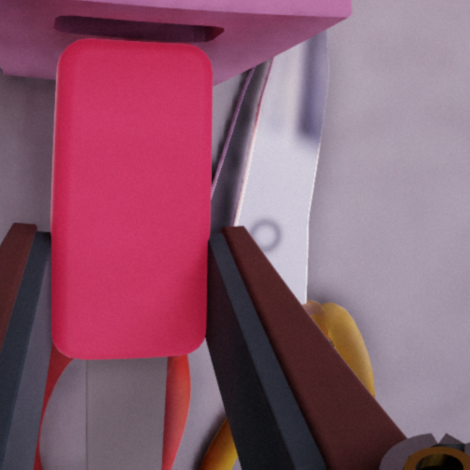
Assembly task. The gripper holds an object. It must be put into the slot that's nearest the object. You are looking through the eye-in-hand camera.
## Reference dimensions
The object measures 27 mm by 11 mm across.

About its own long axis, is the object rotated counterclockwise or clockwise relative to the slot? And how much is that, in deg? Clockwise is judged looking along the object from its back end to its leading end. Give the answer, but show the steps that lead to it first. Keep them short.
Across its leading end, its midline runs from (67, 38) to (200, 46)
Matched to the slot, that would run from (67, 38) to (200, 45)
So it's rolled about 1° clockwise
So: clockwise, 1°
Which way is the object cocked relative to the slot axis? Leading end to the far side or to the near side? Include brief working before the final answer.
Leading end at (135, 43)
50 mm back along its center line: (128, 313)
If it were straight, that would be at (127, 322)
The difference has a component of 7.1 px to the far side
At about 1.3 px/mm, that's 7.1 / 1.3 = 5.5 mm
Its back end leans asin(5.5 / 50) = 6° that way, so its leading end points to the near side
So: near side
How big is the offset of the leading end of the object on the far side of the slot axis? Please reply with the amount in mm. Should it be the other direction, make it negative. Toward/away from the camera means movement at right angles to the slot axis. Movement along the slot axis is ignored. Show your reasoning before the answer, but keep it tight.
Leading end at (135, 43), slot at (138, 30)
Gap along the axis ≈ 1.8 mm
Pushed straight in, it lands at (135, 33)
Its miss has a component of 2.9 px to the far side
Scale that way ≈ 1.29 px/mm
Offset = 2.9 / 1.29 = 2.2 mm
So: 2.2
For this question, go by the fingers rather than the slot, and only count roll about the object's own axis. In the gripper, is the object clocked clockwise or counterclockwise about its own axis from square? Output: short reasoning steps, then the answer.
Across its leading end, its midline runs from (67, 38) to (200, 46)
Square in the fingers, that would run from (67, 39) to (202, 45)
So it's rolled about 9° clockwise
So: clockwise
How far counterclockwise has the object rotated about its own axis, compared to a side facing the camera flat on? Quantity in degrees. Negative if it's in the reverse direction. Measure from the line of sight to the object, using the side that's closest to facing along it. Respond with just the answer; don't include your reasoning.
-11
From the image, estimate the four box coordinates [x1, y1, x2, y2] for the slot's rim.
[52, 13, 229, 43]
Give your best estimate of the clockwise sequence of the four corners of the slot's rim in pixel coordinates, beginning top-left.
(56, 13), (229, 27), (207, 43), (52, 31)
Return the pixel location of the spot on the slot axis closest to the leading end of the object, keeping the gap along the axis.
(137, 40)
